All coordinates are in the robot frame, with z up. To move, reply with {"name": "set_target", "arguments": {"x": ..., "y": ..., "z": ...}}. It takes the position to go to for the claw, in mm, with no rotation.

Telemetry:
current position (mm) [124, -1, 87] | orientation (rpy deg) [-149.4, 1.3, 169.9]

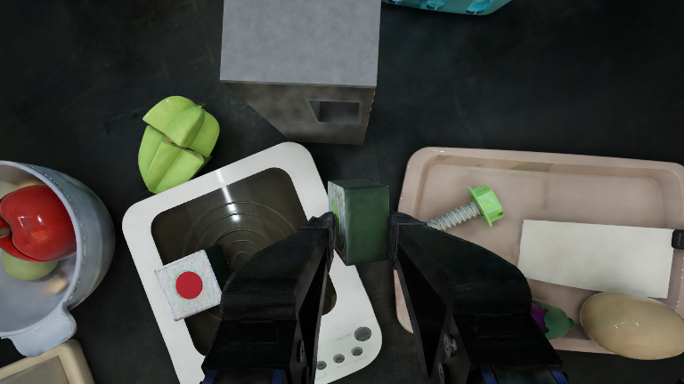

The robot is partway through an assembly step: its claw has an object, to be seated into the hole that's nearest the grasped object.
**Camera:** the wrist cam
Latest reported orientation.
[-149.4, 1.3, 169.9]
